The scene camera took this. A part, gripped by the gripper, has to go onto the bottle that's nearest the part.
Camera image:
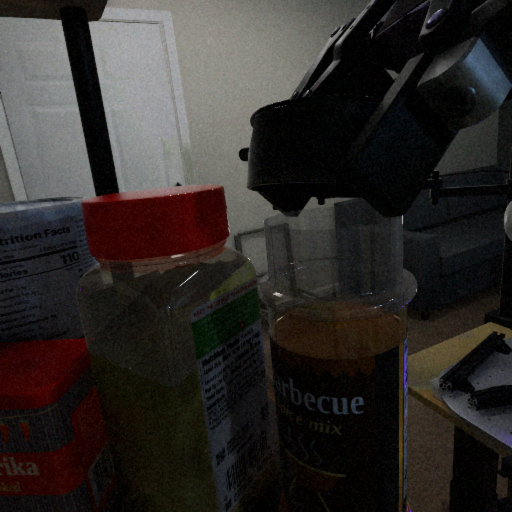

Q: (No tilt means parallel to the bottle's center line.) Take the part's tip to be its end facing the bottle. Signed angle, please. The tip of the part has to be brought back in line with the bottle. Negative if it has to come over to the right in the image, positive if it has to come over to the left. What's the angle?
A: -6°
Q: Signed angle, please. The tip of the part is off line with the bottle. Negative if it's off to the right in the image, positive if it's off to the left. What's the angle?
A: 6°
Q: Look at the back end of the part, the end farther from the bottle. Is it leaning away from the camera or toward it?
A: Away
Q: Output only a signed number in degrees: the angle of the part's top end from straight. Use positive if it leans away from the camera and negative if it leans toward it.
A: 11
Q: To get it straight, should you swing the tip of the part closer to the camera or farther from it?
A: farther
